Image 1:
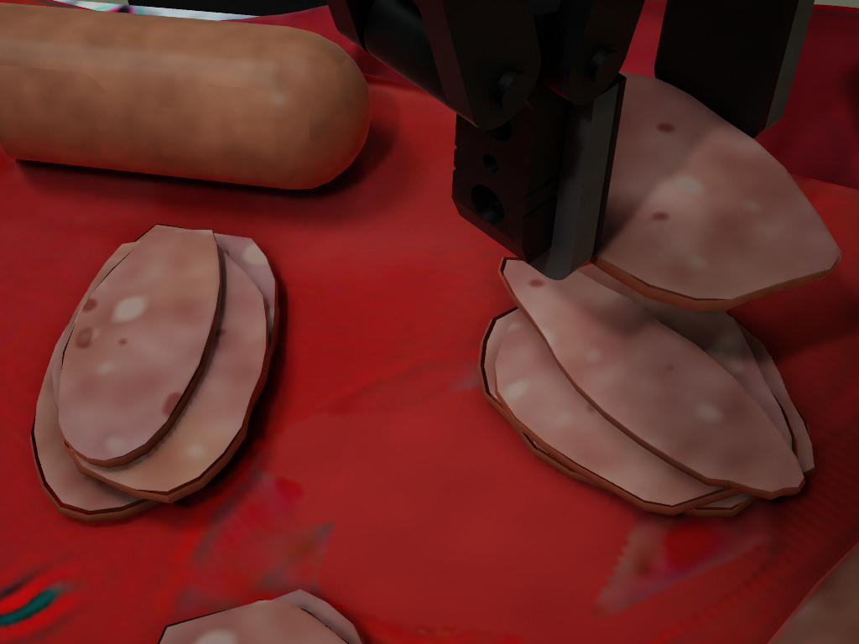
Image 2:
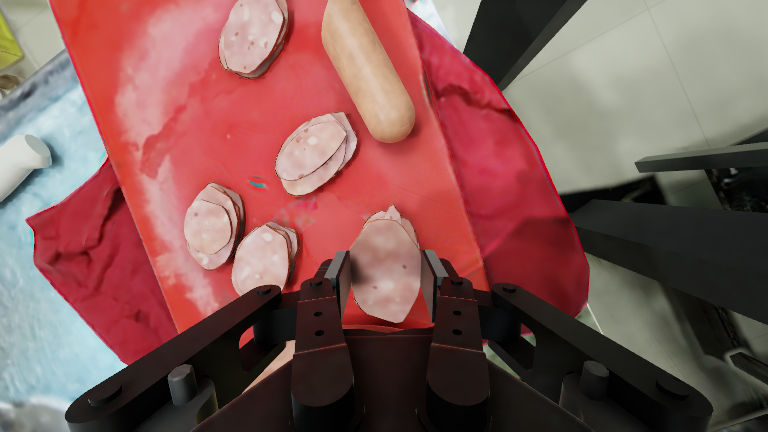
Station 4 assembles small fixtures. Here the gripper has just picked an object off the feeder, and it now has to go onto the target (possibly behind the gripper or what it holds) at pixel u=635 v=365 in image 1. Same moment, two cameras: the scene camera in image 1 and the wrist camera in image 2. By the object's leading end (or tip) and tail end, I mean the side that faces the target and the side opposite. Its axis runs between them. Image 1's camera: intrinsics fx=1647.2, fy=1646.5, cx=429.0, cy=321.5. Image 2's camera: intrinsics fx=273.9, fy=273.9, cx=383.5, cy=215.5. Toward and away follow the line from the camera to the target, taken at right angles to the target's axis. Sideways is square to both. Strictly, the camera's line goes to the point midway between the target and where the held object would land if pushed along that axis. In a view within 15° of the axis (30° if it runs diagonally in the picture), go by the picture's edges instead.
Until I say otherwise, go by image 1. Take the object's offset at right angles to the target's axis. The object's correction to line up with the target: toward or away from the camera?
Toward

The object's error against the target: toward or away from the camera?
Away

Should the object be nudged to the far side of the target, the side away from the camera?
No

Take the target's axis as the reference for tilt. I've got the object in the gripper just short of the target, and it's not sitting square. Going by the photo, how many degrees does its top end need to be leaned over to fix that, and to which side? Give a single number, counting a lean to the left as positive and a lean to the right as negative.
11°

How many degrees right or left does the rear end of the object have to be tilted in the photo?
11° left.

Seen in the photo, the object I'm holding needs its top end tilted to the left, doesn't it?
Yes

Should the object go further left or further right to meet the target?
left

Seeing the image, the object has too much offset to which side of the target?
The right

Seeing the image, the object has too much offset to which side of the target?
The right
